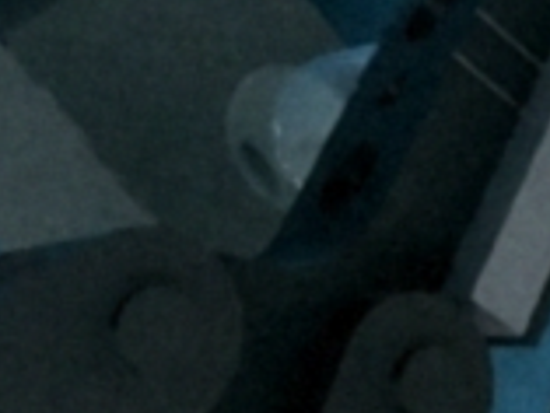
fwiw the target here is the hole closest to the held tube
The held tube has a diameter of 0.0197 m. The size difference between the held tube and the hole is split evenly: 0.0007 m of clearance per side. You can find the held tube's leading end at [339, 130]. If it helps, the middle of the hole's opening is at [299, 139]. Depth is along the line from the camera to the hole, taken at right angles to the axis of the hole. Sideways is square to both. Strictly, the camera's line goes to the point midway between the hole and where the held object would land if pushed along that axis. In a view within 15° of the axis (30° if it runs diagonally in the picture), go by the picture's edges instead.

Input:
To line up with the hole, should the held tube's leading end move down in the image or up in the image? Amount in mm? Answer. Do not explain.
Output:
2.2 mm up

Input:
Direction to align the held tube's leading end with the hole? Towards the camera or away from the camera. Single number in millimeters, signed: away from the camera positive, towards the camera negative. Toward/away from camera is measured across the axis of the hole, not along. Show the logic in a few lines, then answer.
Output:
Leading end at [339, 130], hole at [299, 139]
Gap along the axis ≈ 18.3 mm
Pushed straight in, it lands at [271, 178]
Its miss has a component of 45.2 px towards the camera
Scale that way ≈ 5.65 px/mm
Offset = 45.2 / 5.65 = 8.0 mm
So: 8.0

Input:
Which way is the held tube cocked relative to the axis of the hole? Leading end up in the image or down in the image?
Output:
up

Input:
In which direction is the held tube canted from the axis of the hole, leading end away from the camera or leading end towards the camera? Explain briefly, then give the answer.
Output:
Leading end at [339, 130]
10 mm back along its center line: [378, 126]
If it were straight, that would be at [382, 101]
The difference has a component of 14.7 px towards the camera
At about 6.16 px/mm, that's 14.7 / 6.16 = 2.4 mm
Its tail end leans asin(2.4 / 10) = 14° that way, so its leading end points away from the camera
So: away
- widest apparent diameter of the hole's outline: 147 px
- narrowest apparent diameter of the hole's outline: 116 px
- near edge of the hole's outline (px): [249, 174]
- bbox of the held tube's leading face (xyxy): [270, 54, 405, 207]
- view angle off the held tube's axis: 28°
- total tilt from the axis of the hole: 19°
